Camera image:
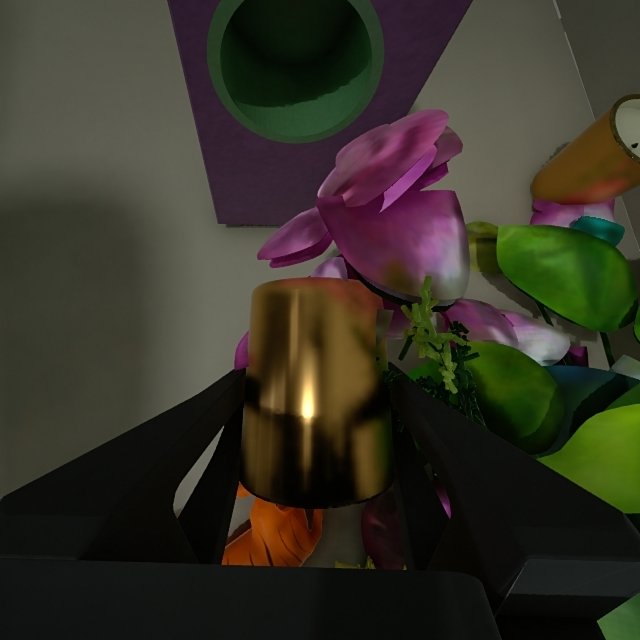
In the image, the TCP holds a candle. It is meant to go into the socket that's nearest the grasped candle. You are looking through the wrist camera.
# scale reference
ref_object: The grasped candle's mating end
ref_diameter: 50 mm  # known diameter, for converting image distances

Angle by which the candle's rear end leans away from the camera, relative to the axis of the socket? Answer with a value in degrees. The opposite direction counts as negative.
+5
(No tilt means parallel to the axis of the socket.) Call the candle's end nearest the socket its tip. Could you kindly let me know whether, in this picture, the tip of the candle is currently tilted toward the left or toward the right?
The tip is tilted toward the right.
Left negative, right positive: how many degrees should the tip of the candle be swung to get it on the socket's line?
-6°
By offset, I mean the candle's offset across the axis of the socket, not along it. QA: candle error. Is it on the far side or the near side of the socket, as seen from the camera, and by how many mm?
Far side, 19.4 mm
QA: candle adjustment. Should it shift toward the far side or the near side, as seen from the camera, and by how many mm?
Near side, 19.4 mm
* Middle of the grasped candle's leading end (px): [317, 290]
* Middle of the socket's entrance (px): [297, 77]
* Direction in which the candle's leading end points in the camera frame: [0.00, -1.00, 0.09]
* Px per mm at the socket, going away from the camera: 2.9
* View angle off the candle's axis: 79 degrees
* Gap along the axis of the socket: 70.8 mm
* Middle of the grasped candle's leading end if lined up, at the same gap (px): [316, 272]
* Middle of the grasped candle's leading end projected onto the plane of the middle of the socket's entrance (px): [302, 124]
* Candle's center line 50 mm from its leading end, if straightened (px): [331, 434]
